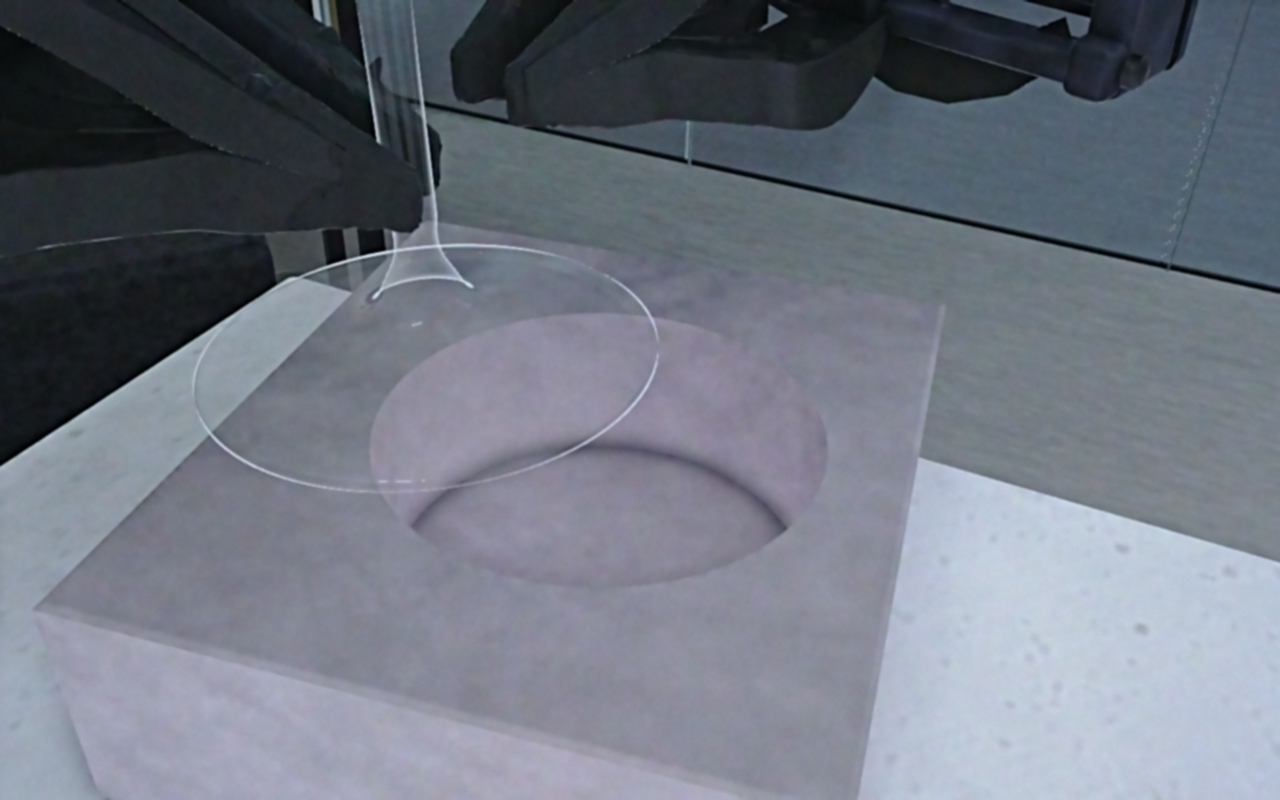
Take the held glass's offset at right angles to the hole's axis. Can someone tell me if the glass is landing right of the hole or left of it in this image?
It's landing left of it.

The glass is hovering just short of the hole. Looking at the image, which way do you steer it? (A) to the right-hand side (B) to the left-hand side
A

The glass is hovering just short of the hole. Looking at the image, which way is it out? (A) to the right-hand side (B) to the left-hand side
B

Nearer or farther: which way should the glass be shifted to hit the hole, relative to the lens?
Nearer

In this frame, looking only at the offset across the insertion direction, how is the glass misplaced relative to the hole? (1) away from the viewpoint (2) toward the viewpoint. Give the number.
1

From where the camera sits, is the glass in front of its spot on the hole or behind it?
behind

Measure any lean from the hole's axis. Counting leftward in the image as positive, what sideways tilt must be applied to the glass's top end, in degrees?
-3°

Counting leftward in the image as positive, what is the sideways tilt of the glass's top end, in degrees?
3°
